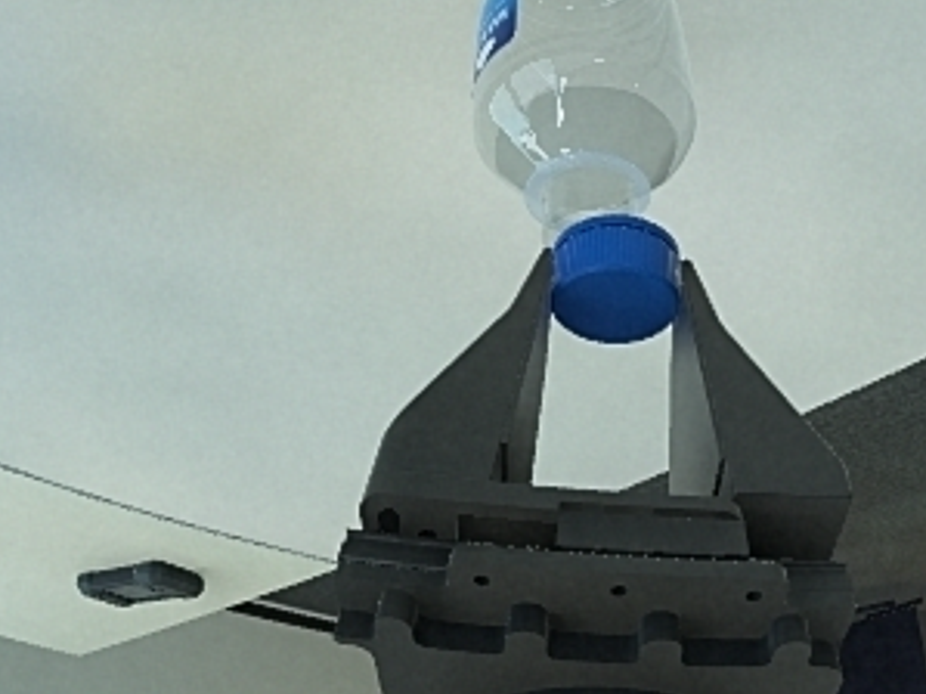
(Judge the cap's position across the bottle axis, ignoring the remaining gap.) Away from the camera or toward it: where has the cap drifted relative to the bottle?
Toward it

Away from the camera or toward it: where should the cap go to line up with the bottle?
Away from it

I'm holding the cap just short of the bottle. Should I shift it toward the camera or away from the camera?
I should shift it away from the camera.

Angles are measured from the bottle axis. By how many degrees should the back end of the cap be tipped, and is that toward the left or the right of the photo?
4°, toward the right.

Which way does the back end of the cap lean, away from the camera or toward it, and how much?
Toward the camera, 5 degrees.

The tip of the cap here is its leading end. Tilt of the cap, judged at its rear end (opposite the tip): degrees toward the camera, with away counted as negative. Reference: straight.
5°

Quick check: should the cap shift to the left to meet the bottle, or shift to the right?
It should shift to the left.
